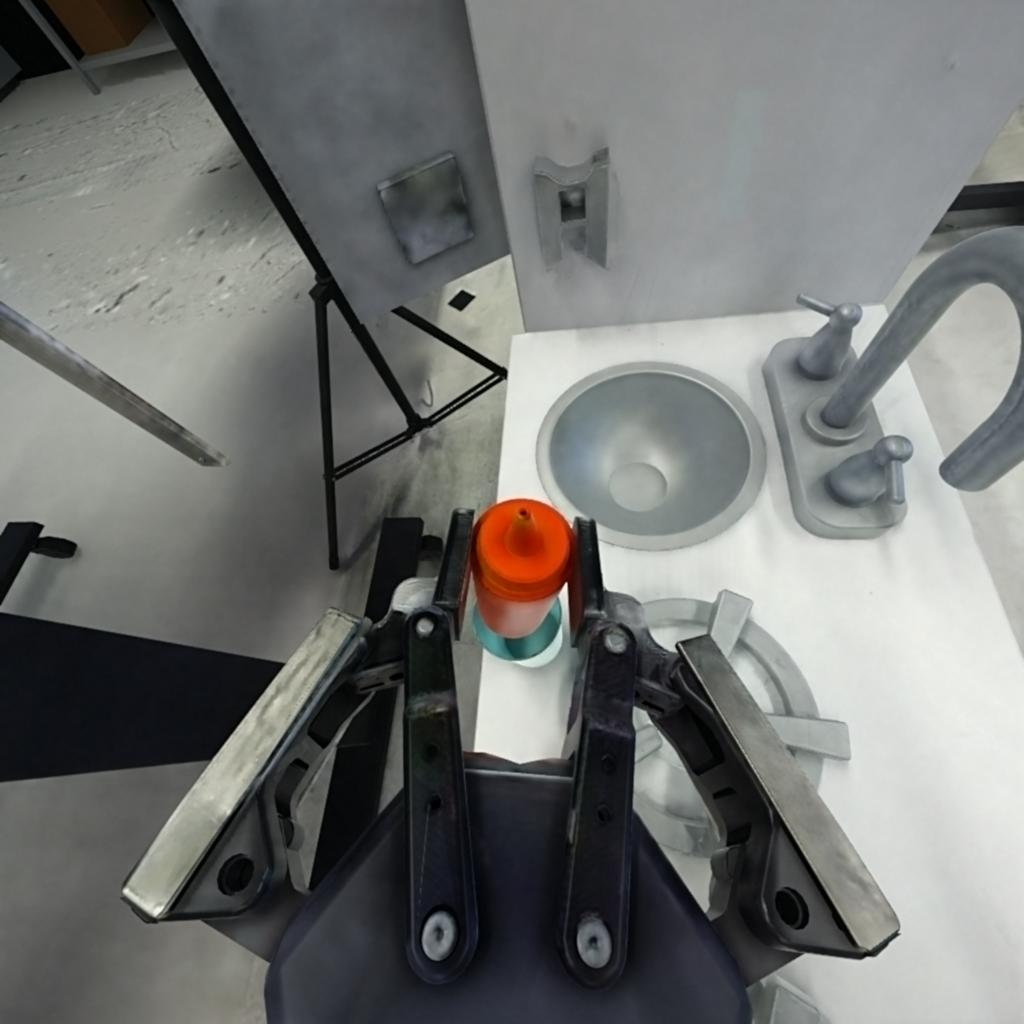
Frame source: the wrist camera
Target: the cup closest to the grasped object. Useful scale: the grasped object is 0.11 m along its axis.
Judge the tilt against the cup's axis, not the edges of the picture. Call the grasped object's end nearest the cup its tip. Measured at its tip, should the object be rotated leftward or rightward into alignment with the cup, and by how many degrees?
Rightward, 12°
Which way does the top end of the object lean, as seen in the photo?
Right
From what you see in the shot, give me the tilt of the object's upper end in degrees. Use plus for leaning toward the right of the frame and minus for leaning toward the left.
12°
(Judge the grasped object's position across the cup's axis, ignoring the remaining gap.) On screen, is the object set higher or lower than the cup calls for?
higher
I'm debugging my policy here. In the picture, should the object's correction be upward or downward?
Downward
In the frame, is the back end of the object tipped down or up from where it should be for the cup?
down
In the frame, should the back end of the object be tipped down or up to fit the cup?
up
